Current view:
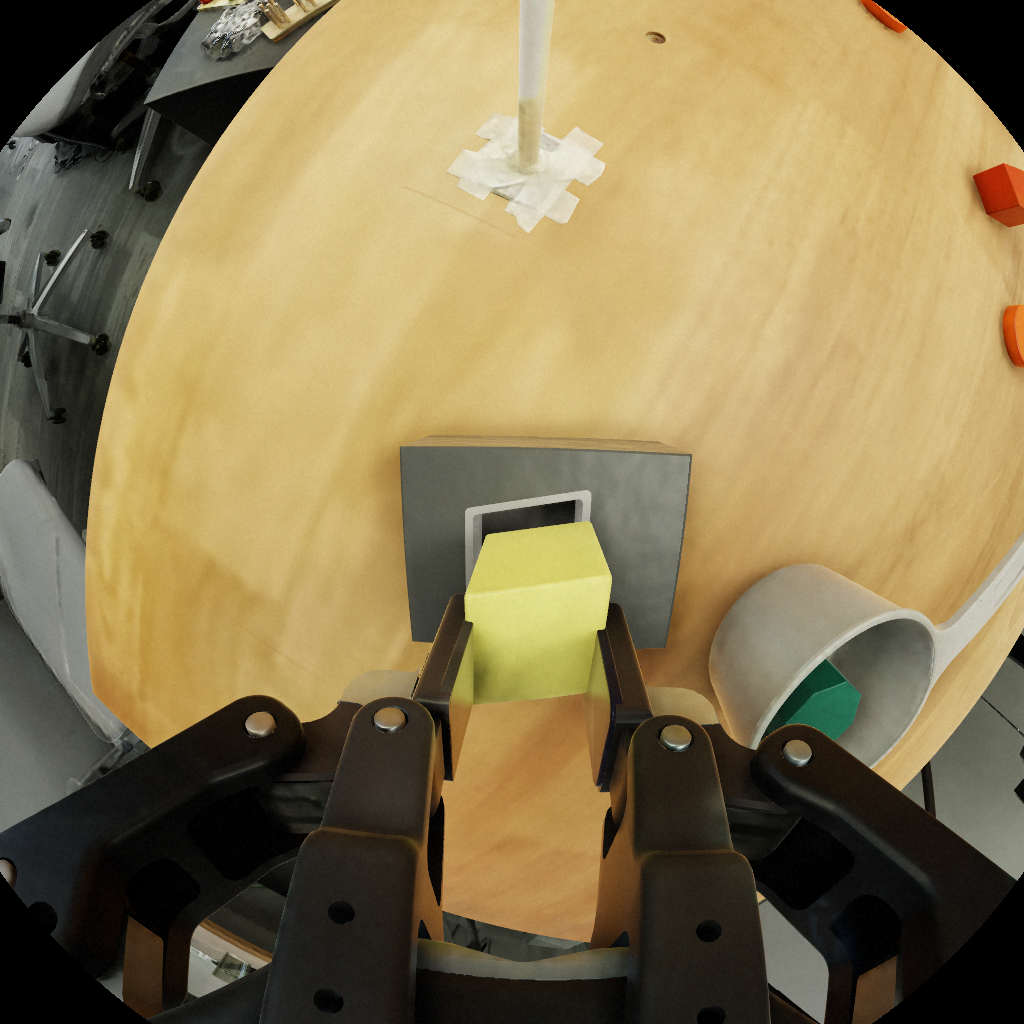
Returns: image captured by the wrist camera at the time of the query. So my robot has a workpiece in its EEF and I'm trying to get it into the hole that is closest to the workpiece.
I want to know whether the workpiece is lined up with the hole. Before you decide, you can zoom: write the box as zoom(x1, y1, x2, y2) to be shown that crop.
zoom(440, 440, 670, 670)
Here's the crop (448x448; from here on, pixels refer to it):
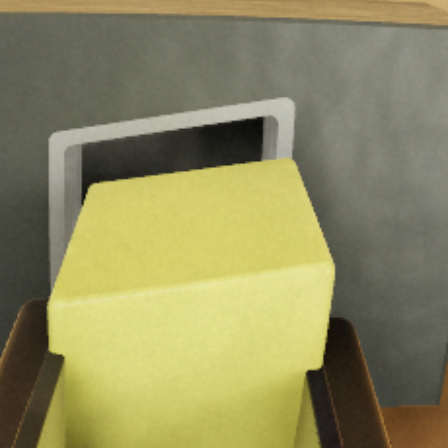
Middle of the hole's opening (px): [167, 232]
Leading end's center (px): [188, 263]
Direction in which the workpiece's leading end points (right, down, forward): [0.06, -0.30, 0.95]
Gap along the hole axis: 3.9 mm
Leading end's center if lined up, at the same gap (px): [166, 243]
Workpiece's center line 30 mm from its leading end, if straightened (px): [187, 373]
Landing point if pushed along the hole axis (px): [188, 252]

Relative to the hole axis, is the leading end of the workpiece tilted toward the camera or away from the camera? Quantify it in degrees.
Toward, 2.9 degrees

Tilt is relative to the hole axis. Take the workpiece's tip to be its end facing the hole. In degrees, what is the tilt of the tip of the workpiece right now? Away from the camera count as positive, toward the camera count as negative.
-2.9°

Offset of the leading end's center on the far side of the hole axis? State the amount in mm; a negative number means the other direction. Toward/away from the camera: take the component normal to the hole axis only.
2.9
